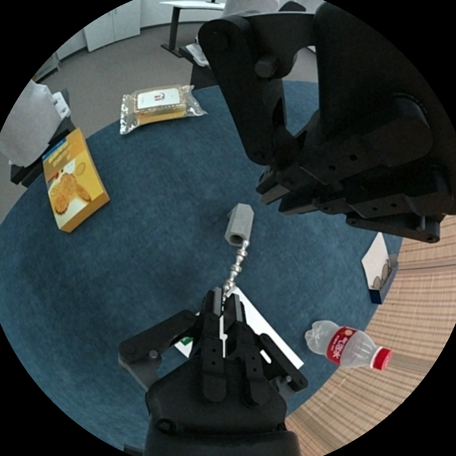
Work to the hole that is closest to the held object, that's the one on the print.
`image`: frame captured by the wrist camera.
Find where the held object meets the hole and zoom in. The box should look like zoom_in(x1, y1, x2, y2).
zoom_in(210, 190, 310, 290)
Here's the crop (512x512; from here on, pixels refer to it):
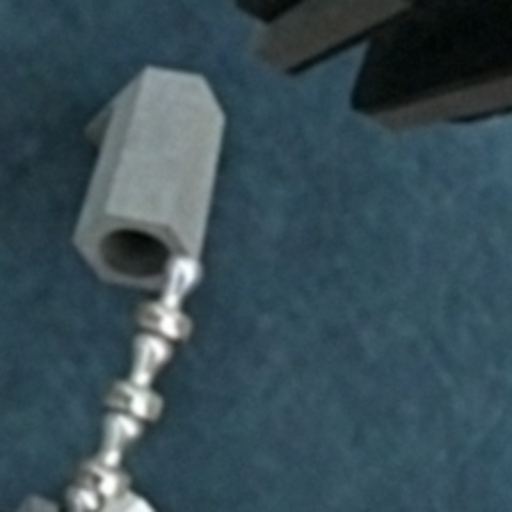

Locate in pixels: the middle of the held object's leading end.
[187, 258]

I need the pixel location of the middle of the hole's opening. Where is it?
[134, 254]

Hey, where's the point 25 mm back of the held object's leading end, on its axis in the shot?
[140, 377]

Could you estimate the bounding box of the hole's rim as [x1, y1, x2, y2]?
[97, 228, 171, 277]

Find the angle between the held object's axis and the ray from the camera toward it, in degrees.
77

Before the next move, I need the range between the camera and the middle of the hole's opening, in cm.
17.8 cm

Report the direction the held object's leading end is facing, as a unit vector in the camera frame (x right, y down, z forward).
[0.38, -0.89, 0.25]

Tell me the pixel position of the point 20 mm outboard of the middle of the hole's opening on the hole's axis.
[114, 334]

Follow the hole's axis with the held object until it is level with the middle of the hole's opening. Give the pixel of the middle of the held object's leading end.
[188, 249]

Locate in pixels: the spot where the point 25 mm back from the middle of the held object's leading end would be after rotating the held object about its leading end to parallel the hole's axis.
[165, 365]

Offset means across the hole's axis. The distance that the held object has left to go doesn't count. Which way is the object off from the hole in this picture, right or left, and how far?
Right, 10 mm

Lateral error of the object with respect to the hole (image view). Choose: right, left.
Right

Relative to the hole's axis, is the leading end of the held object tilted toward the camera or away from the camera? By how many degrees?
26° toward

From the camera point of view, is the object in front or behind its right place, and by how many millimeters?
In front, 5 mm
